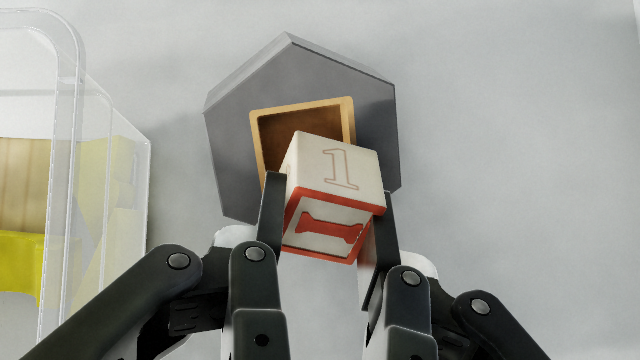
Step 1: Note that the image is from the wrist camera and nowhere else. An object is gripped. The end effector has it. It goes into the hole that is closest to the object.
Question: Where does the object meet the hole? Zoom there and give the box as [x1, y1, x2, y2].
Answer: [180, 50, 420, 290]
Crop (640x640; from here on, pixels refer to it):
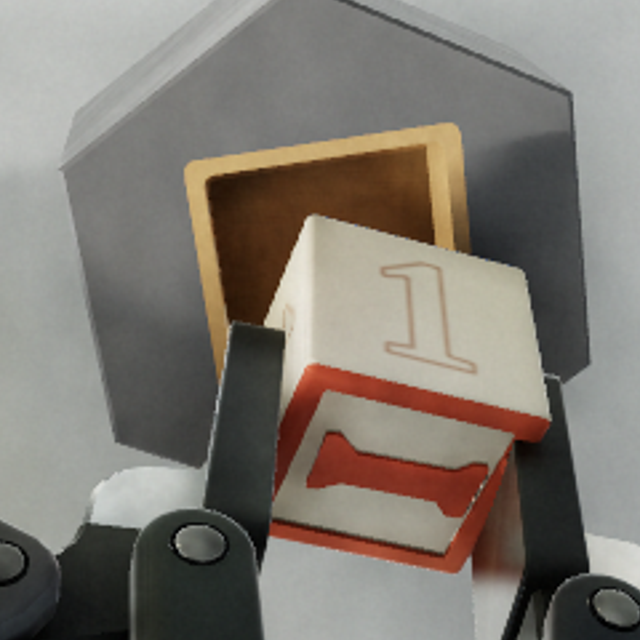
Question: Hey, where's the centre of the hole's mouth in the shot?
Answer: (338, 273)
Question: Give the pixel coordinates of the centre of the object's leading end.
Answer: (380, 321)
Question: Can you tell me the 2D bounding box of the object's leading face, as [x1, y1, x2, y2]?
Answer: [242, 208, 527, 421]
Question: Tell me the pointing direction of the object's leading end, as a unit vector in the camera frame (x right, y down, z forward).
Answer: [-0.03, -0.66, 0.75]
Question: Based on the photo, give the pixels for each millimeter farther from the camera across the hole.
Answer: 6.7
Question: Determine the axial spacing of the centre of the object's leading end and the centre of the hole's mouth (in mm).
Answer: 9.7
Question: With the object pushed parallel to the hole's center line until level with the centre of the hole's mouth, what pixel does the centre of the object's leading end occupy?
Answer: (371, 298)
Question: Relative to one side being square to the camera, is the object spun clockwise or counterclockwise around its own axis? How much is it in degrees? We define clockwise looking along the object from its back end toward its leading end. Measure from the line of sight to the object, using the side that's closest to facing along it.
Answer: 21.5° clockwise
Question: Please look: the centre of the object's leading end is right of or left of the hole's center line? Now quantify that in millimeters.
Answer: 3.1 mm right
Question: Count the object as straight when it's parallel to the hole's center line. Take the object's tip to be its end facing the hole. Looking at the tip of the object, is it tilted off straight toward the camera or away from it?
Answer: Toward
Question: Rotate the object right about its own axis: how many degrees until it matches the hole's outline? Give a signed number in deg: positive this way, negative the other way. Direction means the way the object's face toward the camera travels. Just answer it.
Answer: -24.6
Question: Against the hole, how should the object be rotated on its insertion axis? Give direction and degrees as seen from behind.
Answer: Anticlockwise 24.6°
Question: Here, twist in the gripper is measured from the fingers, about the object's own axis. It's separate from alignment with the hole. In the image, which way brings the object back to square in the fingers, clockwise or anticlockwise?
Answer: anticlockwise
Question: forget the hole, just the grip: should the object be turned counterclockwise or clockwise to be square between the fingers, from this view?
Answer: counterclockwise
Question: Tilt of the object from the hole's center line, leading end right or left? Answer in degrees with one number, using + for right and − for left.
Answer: 11.7
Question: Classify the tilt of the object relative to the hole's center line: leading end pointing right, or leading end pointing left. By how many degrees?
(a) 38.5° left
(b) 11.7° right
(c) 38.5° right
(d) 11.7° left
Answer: b
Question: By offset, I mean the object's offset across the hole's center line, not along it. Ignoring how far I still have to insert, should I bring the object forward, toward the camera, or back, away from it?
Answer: I should bring it forward.
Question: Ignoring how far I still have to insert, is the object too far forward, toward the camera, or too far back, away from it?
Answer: It's too far back.
